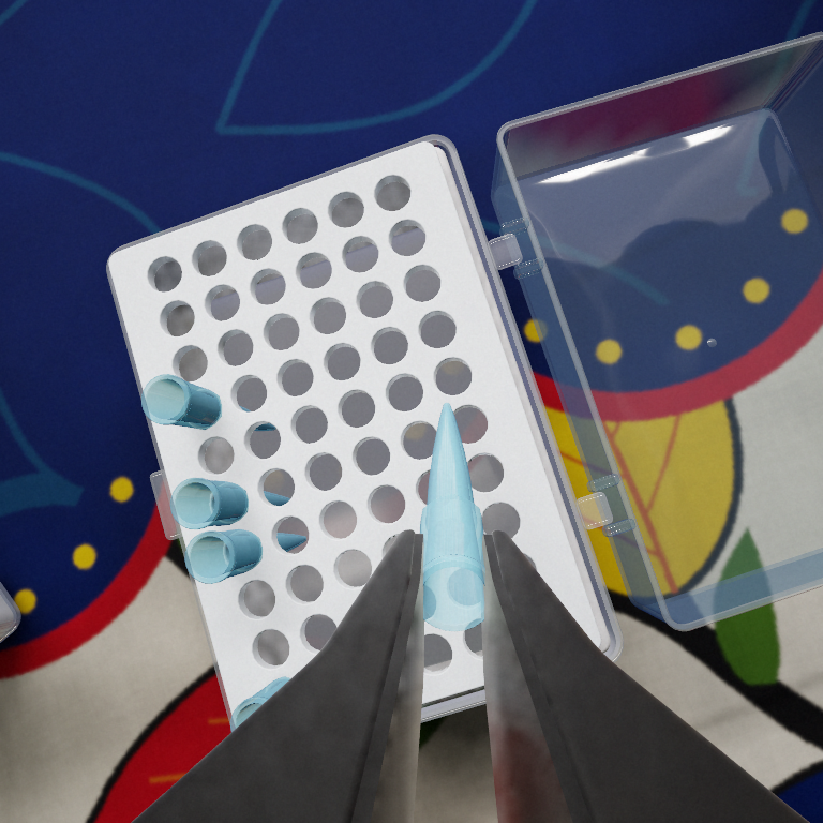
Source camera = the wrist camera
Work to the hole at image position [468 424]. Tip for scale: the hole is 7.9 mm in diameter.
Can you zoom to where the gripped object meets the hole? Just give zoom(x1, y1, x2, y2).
zoom(370, 300, 530, 460)
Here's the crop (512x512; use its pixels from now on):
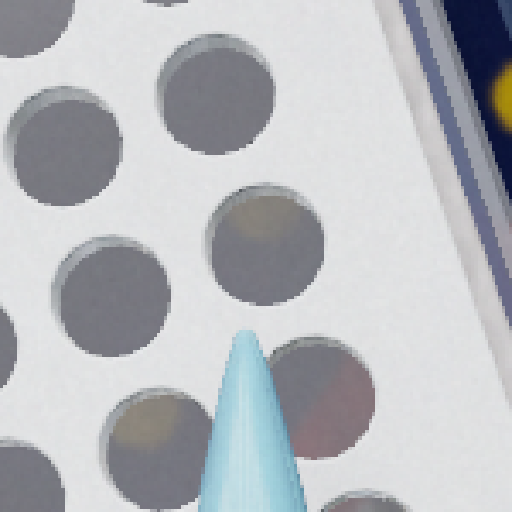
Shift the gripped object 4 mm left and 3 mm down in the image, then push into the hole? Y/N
No. That move goes the wrong way. Tilt the gripped object's tail end 4.8 degrees left and 24.7 degrees up in the image, pivoting on its lower end. Shift the gripped object 4 mm right and 3 mm down in the image. Then slide it straight in.
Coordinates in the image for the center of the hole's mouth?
[314, 398]
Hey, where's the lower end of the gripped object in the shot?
[245, 339]
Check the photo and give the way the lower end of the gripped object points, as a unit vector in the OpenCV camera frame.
[0.03, -0.32, 0.95]
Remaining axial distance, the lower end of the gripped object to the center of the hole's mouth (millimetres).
Hard to tell when looking along the axis: roughly 0 to 11 mm. A side view would settle it.
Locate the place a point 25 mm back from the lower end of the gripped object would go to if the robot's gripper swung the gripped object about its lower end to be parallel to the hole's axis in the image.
[207, 287]
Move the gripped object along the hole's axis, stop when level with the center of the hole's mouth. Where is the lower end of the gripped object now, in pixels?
[254, 351]
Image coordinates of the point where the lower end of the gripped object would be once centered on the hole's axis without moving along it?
[308, 388]
